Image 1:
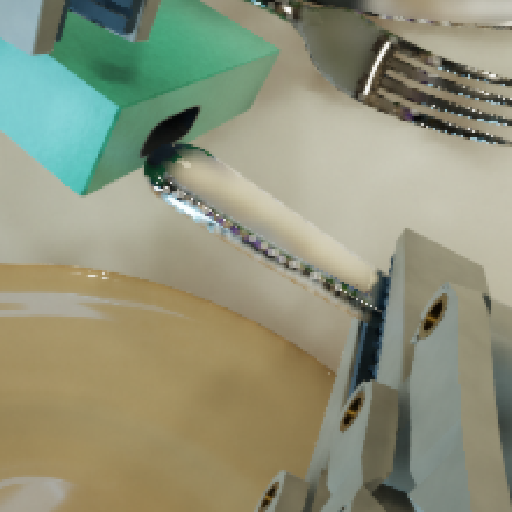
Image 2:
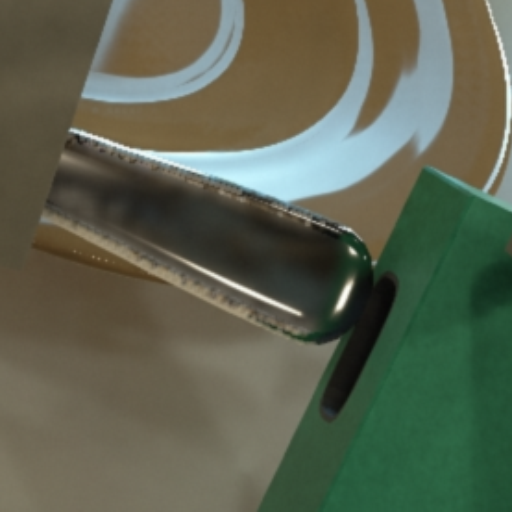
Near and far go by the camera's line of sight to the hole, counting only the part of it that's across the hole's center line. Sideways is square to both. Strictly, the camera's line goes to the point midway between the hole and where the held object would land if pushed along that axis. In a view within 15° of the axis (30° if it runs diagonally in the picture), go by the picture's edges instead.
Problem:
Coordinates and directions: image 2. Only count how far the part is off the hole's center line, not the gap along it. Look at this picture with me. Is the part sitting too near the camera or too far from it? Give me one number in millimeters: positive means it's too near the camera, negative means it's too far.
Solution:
-3 mm

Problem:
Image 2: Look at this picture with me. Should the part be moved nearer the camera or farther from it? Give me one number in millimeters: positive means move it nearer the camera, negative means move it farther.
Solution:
+3 mm

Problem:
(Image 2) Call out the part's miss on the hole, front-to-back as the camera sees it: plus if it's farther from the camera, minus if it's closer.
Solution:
+3 mm

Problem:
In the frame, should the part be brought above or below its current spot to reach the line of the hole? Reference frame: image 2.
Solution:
Below

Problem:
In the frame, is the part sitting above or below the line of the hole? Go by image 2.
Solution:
Above
